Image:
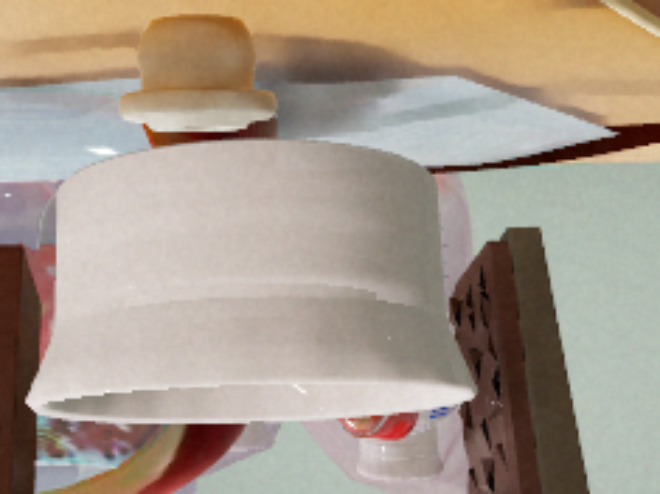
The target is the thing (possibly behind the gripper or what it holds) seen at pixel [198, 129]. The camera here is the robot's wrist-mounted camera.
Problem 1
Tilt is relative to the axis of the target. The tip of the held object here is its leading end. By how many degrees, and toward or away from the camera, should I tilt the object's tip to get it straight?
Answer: 14 degrees, toward the camera.

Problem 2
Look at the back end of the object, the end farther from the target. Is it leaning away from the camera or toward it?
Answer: Toward it

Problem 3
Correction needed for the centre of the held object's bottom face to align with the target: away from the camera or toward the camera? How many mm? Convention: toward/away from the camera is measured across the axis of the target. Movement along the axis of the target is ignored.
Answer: Can't tell exactly from this view: probably between 8 mm toward and 9 mm away. A closer look or another angle would help.
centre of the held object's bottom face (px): [247, 194]
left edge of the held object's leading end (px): [58, 198]
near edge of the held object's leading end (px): [250, 137]
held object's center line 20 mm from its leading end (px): [252, 375]
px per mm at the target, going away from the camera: 0.7
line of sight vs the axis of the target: 86 deg
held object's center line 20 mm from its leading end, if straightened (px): [250, 375]
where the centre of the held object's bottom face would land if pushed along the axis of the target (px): [246, 129]
